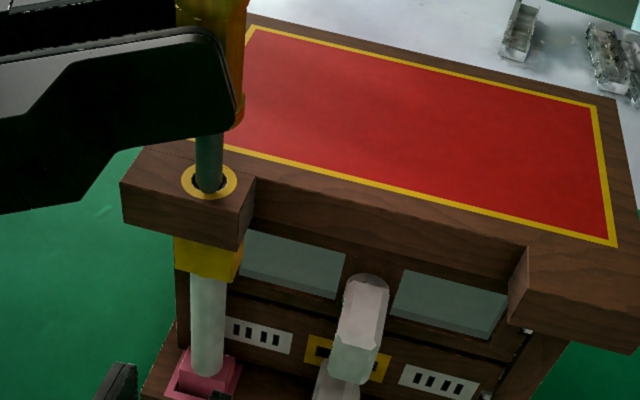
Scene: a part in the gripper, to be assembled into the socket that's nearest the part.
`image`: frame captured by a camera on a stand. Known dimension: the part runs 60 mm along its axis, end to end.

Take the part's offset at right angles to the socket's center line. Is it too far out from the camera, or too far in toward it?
Too far in toward the camera, 3.8 mm.
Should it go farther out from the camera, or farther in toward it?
Farther out from the camera, 3.8 mm.
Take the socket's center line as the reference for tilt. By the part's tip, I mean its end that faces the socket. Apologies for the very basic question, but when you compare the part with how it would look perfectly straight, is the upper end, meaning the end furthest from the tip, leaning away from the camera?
No
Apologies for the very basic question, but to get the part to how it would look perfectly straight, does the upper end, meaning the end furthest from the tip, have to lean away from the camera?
Yes
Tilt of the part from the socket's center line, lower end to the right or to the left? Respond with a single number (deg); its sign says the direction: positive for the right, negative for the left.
0.1
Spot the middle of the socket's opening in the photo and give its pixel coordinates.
[209, 180]
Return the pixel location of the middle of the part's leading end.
[208, 188]
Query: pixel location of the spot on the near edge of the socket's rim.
[209, 190]
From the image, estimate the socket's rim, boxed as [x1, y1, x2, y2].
[193, 169, 224, 190]
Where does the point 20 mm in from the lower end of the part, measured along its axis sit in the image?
[209, 125]
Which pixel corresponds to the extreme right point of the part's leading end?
[219, 188]
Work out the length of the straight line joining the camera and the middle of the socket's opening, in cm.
15.5 cm
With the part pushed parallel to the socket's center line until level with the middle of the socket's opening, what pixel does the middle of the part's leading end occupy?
[208, 191]
